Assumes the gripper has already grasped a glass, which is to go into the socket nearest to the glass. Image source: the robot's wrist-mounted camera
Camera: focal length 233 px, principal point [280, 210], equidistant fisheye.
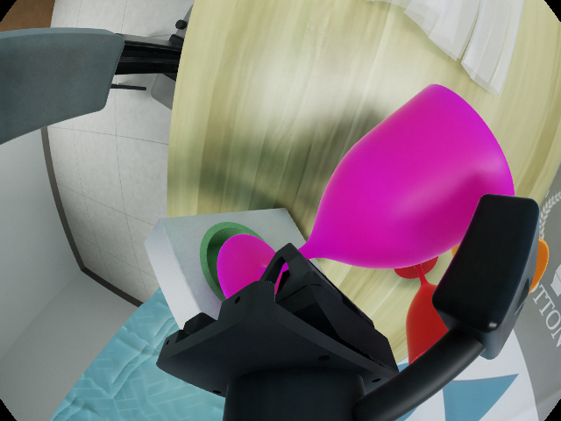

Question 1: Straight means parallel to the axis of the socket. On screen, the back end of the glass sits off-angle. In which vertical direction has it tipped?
Down
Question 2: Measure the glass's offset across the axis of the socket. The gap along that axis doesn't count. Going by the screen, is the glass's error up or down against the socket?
The error is down on the screen.
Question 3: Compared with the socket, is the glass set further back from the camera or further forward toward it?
Further forward
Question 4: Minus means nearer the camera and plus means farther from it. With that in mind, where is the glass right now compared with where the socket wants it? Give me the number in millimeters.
-16 mm
